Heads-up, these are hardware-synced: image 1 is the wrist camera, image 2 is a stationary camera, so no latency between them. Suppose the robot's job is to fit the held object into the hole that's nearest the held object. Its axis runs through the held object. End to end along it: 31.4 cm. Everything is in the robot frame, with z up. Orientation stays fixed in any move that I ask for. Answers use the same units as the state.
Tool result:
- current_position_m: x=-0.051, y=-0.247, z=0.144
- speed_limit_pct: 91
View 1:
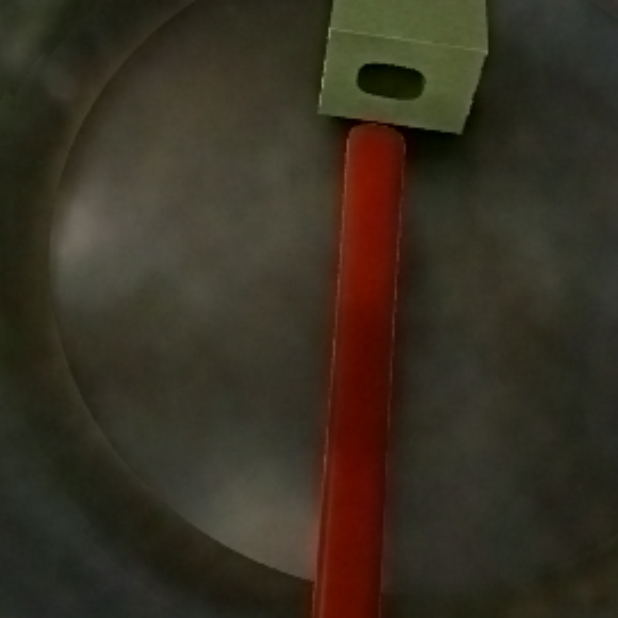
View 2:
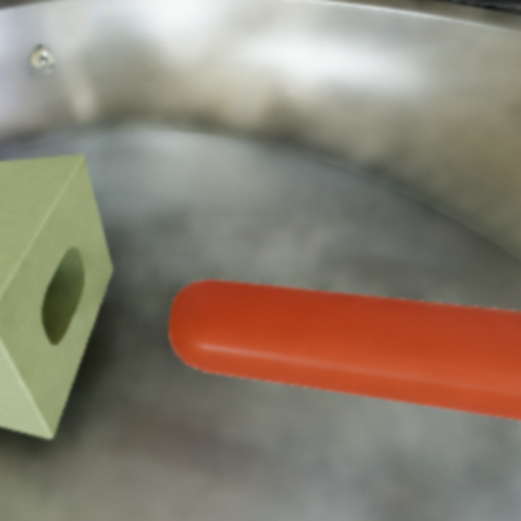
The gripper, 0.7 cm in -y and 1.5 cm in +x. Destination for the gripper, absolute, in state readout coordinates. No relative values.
x=-0.036, y=-0.254, z=0.144
